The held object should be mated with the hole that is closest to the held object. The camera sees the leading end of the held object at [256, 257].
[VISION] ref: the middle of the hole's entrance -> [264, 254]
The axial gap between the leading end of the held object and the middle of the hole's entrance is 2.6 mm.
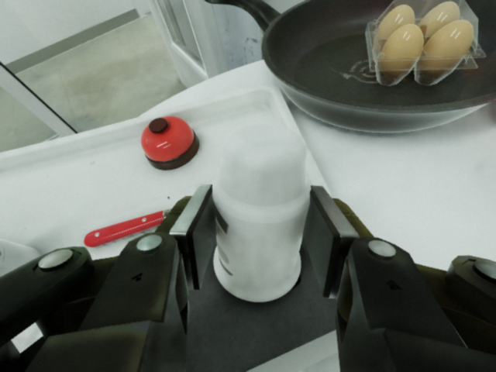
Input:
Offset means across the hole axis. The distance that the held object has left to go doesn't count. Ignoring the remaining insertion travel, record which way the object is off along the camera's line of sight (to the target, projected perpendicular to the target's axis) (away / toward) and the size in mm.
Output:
Toward, 4.3 mm
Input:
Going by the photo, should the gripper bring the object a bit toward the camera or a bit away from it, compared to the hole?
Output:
A bit away from the camera, 4.3 mm.
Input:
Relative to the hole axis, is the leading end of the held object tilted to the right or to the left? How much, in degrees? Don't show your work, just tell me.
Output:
0.2° left
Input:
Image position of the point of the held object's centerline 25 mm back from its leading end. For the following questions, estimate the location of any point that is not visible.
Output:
[258, 225]
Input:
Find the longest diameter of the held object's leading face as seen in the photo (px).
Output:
87
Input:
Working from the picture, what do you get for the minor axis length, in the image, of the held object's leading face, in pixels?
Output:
76
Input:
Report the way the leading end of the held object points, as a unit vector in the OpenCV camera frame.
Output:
[-0.01, 0.80, 0.60]
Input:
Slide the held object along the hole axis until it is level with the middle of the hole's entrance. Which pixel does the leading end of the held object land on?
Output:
[256, 260]
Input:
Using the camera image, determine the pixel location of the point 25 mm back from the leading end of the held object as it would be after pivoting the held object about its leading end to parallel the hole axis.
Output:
[258, 225]
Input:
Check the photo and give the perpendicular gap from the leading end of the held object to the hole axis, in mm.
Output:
5.7
